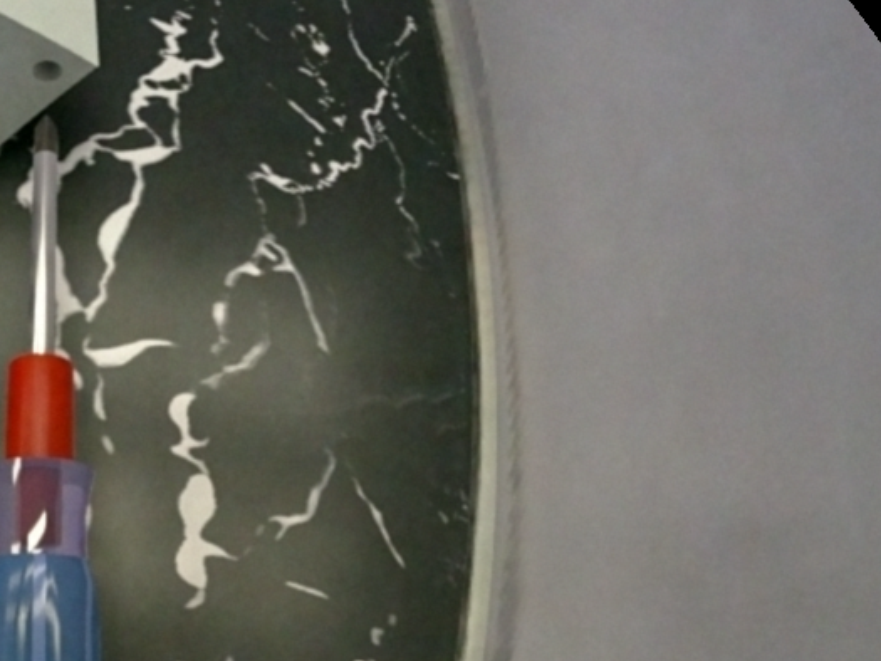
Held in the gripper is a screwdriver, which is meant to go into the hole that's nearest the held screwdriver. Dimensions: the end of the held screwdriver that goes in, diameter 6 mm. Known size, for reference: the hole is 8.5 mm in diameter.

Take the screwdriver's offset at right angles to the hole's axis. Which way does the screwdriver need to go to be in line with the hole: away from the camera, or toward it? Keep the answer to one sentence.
It needs to go toward the camera.
